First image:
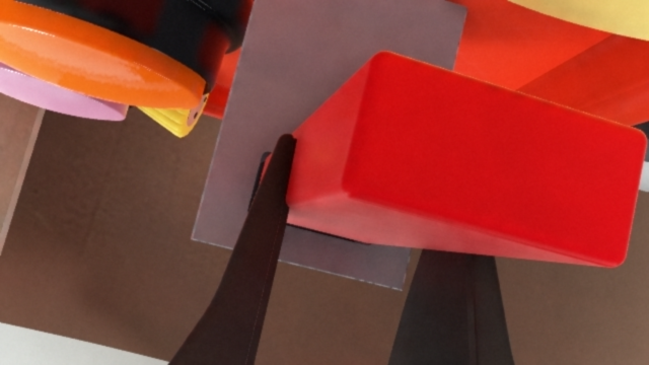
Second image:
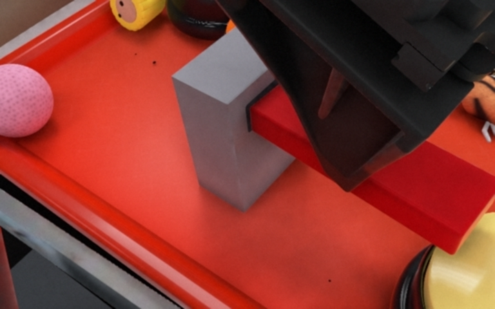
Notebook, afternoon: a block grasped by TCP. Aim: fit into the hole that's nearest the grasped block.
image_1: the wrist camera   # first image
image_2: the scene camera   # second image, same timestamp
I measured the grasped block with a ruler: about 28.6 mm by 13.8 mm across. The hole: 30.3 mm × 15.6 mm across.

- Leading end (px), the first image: x=319, y=199
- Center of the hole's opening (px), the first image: x=318, y=198
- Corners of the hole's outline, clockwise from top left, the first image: x=263, y=150, x=388, y=182, x=372, y=247, x=246, y=215
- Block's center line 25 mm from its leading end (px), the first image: x=344, y=194
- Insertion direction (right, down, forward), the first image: [-0.13, 0.07, 0.99]
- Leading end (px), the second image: x=272, y=100
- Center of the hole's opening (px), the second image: x=269, y=99
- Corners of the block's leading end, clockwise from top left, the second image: x=248, y=107, x=294, y=70, x=294, y=94, x=250, y=131
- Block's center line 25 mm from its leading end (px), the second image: x=320, y=128
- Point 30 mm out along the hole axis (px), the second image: x=330, y=128
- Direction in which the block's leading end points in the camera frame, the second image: [-0.73, -0.48, 0.49]
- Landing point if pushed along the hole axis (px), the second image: x=269, y=98
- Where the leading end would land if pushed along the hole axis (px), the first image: x=318, y=200
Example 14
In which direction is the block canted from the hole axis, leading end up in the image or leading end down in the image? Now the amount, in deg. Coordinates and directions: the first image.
0°
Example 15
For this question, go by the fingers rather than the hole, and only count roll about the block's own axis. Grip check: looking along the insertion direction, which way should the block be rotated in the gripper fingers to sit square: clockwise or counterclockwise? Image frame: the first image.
Counterclockwise
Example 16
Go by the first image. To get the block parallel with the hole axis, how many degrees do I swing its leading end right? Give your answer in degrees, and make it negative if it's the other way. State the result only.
+4
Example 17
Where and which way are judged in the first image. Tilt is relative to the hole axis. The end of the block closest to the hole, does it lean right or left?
It leans left.
